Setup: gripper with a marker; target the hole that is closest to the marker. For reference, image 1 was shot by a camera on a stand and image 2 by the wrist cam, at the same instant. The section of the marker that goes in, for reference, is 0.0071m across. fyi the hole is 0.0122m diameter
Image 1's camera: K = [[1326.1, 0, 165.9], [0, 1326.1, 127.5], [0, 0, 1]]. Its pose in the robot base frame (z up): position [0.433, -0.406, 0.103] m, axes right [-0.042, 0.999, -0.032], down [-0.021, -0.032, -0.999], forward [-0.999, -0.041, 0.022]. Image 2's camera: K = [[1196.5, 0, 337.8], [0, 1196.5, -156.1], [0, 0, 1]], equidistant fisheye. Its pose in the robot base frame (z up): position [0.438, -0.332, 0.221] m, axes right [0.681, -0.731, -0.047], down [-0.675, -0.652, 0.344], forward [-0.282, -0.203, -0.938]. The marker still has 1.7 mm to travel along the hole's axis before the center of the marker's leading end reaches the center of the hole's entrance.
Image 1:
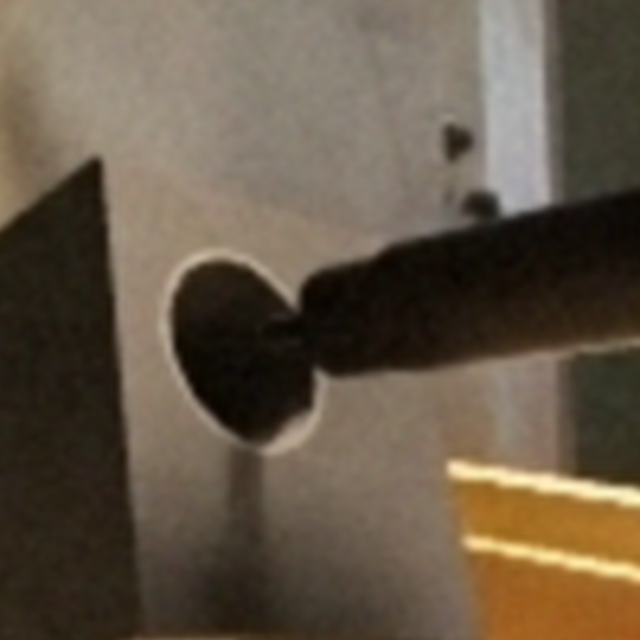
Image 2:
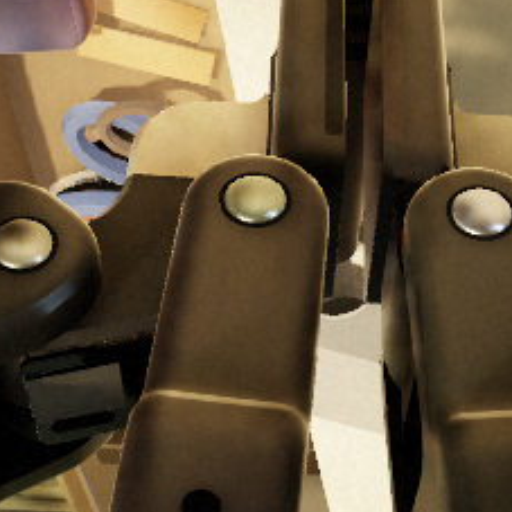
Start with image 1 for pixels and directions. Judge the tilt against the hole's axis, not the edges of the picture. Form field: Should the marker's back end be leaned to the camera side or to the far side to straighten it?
The back end should be leaned 10° to the far side.
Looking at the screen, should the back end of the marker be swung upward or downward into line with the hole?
upward
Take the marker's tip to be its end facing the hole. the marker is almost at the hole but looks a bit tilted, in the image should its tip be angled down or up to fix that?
its tip should be angled down.
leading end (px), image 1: [266, 334]
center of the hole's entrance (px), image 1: [245, 349]
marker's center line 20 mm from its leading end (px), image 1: [523, 286]
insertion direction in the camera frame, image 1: [-0.62, 0.46, 0.64]
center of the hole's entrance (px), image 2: [334, 276]
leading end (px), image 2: [331, 273]
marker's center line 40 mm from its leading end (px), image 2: [350, 67]
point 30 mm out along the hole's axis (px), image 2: [314, 176]
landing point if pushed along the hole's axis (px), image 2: [332, 278]
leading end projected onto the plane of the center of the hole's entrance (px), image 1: [248, 344]
